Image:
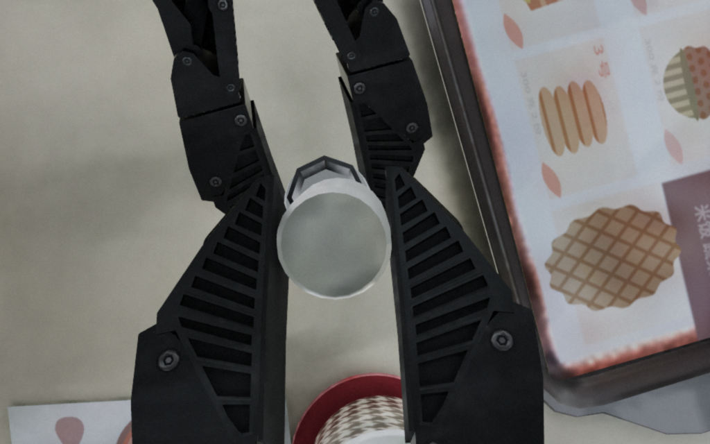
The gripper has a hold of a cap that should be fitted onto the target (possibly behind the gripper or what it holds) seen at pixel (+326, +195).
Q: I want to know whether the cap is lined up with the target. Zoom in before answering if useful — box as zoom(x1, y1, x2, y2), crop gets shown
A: zoom(250, 130, 470, 350)
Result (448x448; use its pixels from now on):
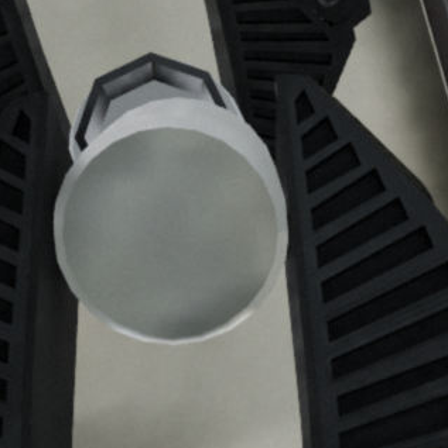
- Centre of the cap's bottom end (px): (180, 197)
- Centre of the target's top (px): (155, 132)
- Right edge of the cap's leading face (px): (280, 198)
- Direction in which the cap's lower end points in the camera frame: [0.02, -0.17, 0.99]
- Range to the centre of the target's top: 16.0 cm
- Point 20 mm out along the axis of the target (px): (153, 122)
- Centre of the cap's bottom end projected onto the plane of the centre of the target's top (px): (179, 197)
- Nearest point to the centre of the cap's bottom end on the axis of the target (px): (155, 130)

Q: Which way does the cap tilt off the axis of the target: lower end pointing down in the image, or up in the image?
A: Up

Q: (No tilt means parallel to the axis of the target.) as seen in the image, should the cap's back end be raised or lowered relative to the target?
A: it should be raised.

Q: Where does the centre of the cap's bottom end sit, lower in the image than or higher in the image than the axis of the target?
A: Lower

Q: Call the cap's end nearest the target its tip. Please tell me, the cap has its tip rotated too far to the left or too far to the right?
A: Too far to the right.

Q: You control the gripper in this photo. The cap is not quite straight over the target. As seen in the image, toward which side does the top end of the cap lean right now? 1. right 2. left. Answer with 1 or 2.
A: 2

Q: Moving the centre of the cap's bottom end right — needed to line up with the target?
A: No

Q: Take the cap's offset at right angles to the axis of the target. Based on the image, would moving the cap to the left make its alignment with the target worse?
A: No
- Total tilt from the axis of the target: 11 degrees
